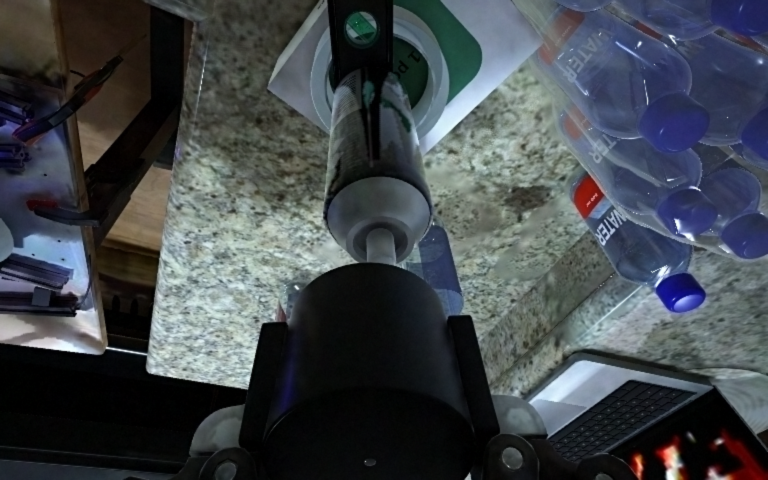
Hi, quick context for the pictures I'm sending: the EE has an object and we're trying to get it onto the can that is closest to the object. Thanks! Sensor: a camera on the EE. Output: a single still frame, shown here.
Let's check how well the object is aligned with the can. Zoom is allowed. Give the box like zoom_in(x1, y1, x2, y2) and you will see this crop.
zoom_in(230, 160, 550, 480)
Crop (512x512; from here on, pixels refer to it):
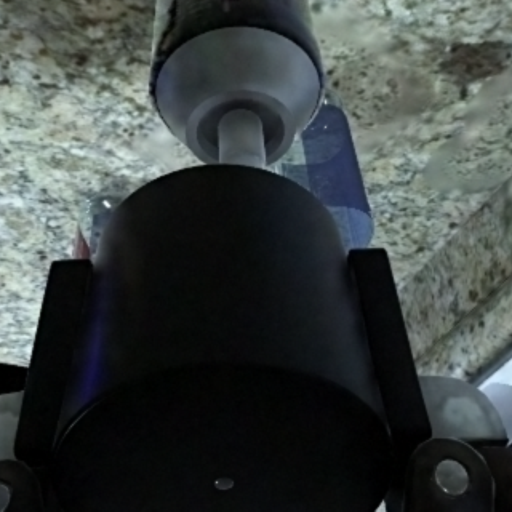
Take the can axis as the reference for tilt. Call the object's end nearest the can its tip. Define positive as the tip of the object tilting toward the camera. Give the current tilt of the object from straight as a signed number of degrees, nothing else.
-11
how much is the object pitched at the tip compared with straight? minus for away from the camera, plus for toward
-11°
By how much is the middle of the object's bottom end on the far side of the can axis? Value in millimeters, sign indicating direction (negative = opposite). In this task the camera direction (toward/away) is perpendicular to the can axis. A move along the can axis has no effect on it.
-8
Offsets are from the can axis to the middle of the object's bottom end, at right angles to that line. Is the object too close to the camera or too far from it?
Too close
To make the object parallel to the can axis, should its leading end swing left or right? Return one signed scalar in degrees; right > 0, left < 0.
0
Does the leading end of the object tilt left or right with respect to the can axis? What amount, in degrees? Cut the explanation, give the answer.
0°
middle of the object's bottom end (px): (221, 266)
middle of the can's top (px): (243, 169)
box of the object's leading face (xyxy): [96, 163, 344, 352]
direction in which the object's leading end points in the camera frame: [-0.04, -0.50, 0.86]
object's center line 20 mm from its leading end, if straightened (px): (224, 353)
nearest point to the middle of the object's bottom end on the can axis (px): (251, 288)
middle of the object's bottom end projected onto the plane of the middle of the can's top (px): (217, 147)
